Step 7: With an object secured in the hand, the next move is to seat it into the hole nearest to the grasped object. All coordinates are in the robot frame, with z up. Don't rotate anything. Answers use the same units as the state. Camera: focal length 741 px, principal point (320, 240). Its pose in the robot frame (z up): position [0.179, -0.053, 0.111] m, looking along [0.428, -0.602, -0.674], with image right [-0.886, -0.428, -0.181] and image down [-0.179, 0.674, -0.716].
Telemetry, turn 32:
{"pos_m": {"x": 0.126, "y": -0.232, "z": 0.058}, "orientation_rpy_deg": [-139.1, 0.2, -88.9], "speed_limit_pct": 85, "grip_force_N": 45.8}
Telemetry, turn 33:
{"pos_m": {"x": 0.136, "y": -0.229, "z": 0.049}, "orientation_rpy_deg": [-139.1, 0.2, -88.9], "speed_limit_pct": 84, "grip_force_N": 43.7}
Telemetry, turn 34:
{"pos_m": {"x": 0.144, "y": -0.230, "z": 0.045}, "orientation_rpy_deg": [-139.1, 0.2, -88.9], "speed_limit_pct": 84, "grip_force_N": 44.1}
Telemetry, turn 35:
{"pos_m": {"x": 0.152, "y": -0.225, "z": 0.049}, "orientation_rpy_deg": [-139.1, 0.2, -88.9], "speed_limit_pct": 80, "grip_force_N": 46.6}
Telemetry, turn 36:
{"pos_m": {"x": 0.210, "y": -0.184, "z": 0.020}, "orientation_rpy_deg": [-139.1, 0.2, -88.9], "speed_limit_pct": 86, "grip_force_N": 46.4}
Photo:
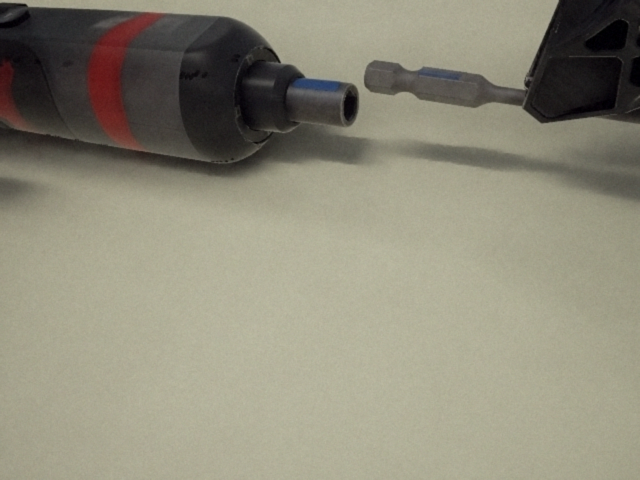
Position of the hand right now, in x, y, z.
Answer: {"x": 0.210, "y": -0.184, "z": 0.020}
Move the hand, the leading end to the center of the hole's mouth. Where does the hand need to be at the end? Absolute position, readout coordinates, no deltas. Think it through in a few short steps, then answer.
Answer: Now at {"x": 0.210, "y": -0.184, "z": 0.020}
Move by {"x": 0.005, "y": 0.002, "z": -0.007}
x: 0.210 + 0.005 = 0.215
y: -0.184 + 0.002 = -0.182
z: 0.020 - 0.007 = 0.013
=> {"x": 0.215, "y": -0.182, "z": 0.013}
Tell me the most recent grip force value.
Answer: 46.4 N
